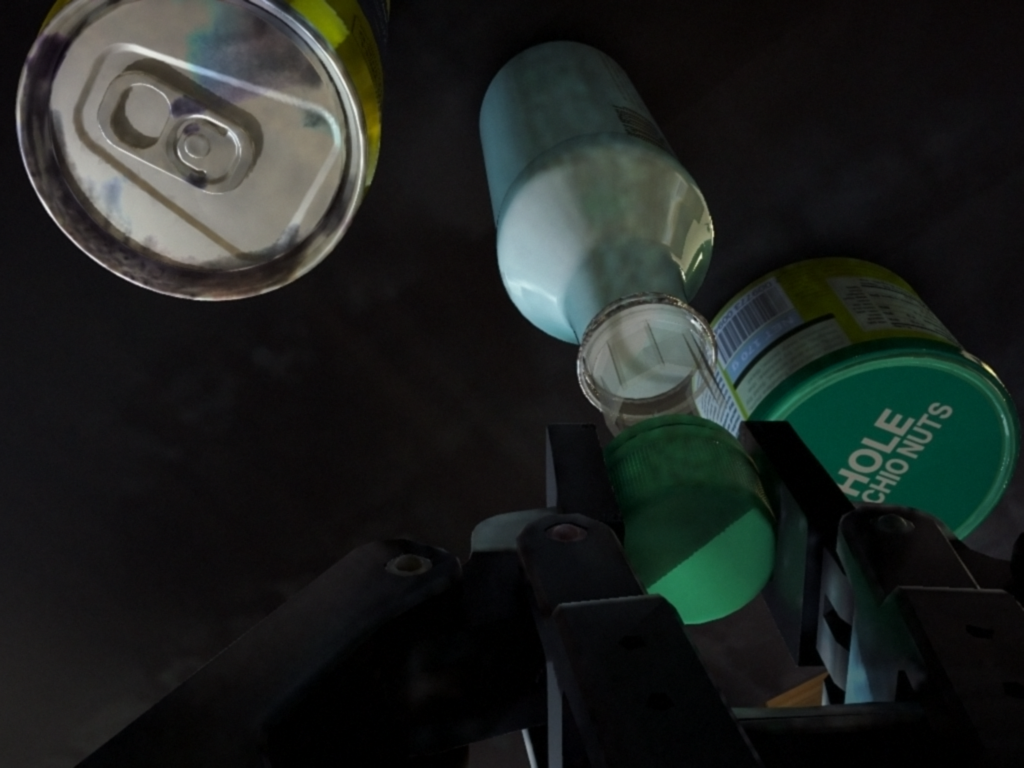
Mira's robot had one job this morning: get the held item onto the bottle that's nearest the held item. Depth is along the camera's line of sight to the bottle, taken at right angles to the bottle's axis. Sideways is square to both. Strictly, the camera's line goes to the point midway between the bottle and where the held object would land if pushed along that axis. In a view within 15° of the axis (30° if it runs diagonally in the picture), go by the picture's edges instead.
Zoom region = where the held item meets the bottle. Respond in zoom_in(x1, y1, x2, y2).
zoom_in(500, 300, 860, 660)
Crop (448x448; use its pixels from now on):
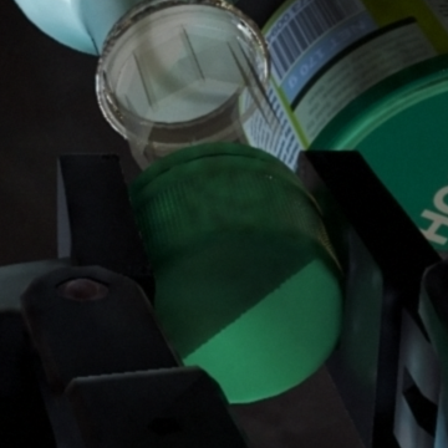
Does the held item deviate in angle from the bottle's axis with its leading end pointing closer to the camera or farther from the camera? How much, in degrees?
Farther, 6°
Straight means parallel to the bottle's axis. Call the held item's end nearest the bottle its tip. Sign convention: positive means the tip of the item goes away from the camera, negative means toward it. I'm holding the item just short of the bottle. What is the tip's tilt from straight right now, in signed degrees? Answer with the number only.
6
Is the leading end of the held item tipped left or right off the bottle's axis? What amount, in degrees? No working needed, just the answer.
Right, 1°
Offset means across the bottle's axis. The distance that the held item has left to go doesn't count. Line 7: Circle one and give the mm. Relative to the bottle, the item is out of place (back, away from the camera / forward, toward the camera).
Forward, toward the camera, 2.1 mm
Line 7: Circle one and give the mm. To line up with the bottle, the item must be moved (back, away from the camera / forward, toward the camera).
Back, away from the camera, 2.1 mm
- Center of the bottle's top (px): (207,142)
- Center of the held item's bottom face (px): (212,229)
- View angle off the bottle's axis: 36°
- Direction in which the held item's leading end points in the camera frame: [-0.03, -0.45, 0.89]
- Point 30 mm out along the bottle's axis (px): (259,281)
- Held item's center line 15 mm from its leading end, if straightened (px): (239,308)
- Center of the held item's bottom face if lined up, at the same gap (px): (241,233)
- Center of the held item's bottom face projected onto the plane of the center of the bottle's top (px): (181,138)
